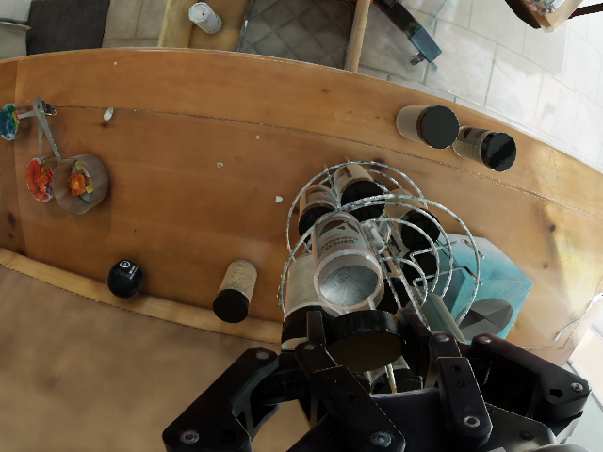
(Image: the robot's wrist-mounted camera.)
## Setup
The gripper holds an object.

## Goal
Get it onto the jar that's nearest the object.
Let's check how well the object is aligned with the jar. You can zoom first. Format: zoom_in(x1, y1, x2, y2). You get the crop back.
zoom_in(270, 220, 420, 370)
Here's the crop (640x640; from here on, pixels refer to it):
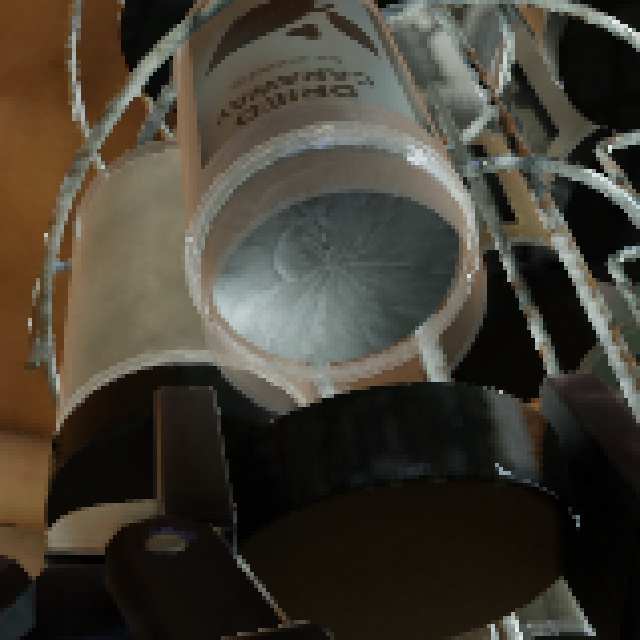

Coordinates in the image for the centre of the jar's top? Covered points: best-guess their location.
[346, 310]

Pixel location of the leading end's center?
[386, 487]

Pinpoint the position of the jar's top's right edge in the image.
[487, 274]

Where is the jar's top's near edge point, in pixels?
[317, 188]

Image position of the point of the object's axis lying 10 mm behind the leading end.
[396, 556]

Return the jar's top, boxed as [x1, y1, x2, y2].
[202, 183, 487, 422]

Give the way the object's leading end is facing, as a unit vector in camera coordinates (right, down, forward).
[-0.01, -0.61, 0.79]

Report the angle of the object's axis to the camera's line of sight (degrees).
59°

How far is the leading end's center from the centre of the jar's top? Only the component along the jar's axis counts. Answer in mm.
29 mm

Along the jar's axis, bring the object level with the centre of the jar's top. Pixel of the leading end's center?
[354, 351]

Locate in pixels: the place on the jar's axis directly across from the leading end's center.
[378, 444]

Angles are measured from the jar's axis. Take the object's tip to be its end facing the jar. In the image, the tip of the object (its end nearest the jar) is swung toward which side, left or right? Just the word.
right

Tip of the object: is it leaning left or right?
Right.

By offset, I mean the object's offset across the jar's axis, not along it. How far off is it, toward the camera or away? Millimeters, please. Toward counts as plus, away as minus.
-7 mm

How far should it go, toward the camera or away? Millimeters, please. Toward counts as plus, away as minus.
+7 mm

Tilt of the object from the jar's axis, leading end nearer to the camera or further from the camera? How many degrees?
nearer, 16°

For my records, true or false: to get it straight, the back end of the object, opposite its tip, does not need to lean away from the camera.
True

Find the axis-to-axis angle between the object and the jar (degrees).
16°
